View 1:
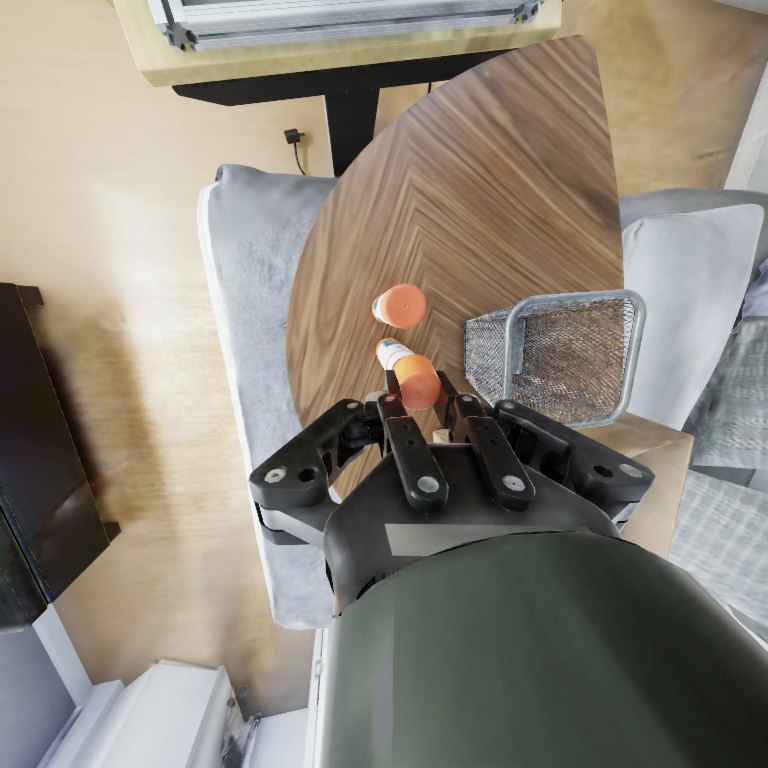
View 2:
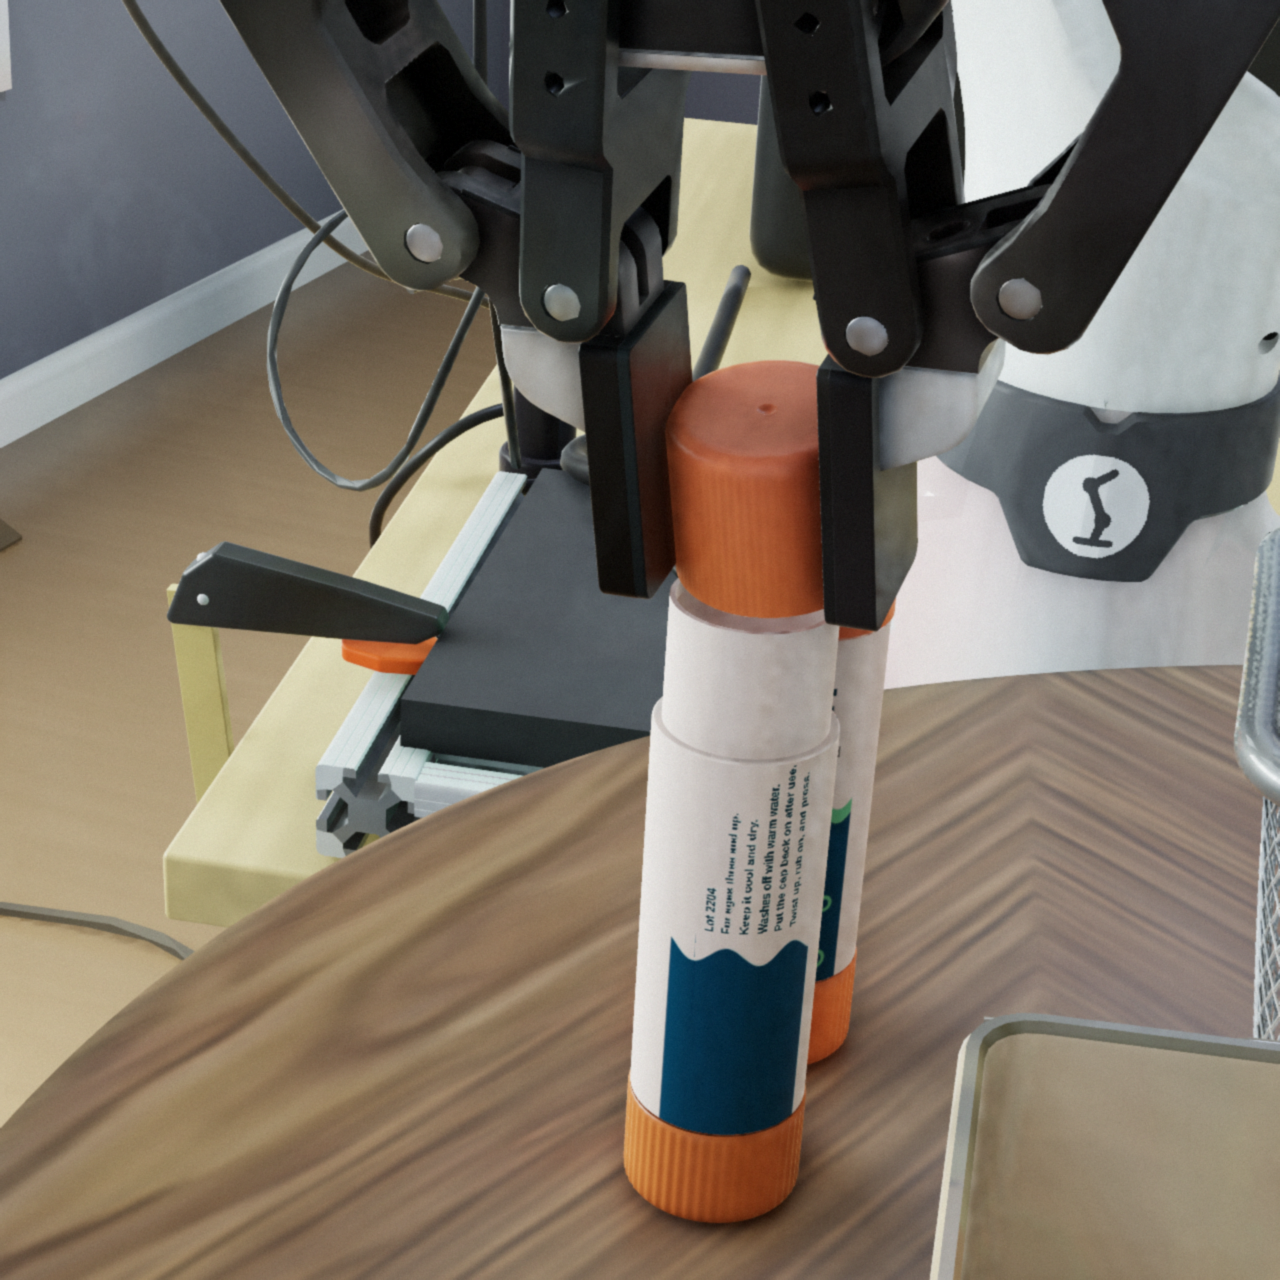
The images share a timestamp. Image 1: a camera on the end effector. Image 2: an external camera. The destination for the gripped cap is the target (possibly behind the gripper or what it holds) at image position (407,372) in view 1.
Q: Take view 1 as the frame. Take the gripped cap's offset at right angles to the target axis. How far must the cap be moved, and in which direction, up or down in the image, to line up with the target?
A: 0.8 mm down

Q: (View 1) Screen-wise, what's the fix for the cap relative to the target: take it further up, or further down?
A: Take it further down on the screen.

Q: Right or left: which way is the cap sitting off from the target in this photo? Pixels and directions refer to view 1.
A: right

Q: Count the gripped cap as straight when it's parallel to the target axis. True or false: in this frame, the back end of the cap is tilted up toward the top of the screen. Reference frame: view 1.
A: False

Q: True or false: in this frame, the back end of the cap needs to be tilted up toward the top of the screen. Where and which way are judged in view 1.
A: True

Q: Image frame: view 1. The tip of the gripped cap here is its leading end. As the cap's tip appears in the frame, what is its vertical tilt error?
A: Tip tilted up

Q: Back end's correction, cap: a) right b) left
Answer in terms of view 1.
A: a

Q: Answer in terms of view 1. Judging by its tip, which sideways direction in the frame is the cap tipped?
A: Right
